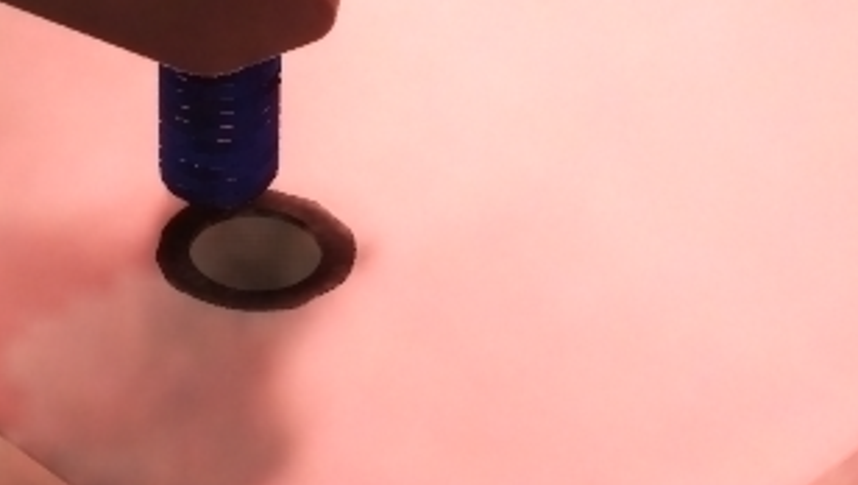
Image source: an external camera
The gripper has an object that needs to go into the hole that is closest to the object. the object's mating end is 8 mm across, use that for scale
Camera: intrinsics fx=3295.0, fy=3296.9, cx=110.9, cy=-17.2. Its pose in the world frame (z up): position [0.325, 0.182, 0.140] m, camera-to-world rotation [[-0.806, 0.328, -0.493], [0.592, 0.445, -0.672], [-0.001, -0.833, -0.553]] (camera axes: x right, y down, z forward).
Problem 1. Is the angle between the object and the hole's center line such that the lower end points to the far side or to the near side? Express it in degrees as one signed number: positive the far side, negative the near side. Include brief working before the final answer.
Lower end at [219, 167]
10 mm back along its center line: [219, 61]
If it were straight, that would be at [221, 44]
The difference has a component of 14.9 px to the near side
At about 8.78 px/mm, that's 14.9 / 8.78 = 1.7 mm
Its top leans asin(1.7 / 10) = 10° that way, so its lower end points to the far side
=> +10
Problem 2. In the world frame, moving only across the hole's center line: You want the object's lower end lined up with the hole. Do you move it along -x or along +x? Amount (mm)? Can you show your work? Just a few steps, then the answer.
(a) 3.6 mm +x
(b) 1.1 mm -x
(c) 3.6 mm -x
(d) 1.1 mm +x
Move right ≈ 2.6 mm, along [-0.78, 0.63, 0.00]
Move to the far side ≈ -5.0 mm, along [-0.63, -0.78, 0.00]
x: 2.6 × -0.78 + -5.0 × -0.63 = 1.1 mm
=> d
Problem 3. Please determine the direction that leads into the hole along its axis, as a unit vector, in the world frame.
[0.00, 0.00, -1.00]
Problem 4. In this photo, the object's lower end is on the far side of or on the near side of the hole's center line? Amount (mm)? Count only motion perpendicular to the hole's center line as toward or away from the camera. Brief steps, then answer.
Lower end at [219, 167], hole at [255, 248]
Gap along the axis ≈ 2.8 mm
Pushed straight in, it lands at [218, 201]
Its miss has a component of 46.3 px to the far side
Scale that way ≈ 9.2 px/mm
Offset = 46.3 / 9.2 = 5.0 mm
=> Far side, 5.0 mm
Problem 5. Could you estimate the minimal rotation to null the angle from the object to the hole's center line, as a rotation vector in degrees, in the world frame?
[7, -7, 0]
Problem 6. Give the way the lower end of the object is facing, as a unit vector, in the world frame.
[-0.11, -0.13, -0.99]
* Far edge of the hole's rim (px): [256, 207]
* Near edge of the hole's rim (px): [254, 290]
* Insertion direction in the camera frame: [0.00, 0.83, 0.55]
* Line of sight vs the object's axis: 43°
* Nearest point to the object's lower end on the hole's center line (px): [256, 214]
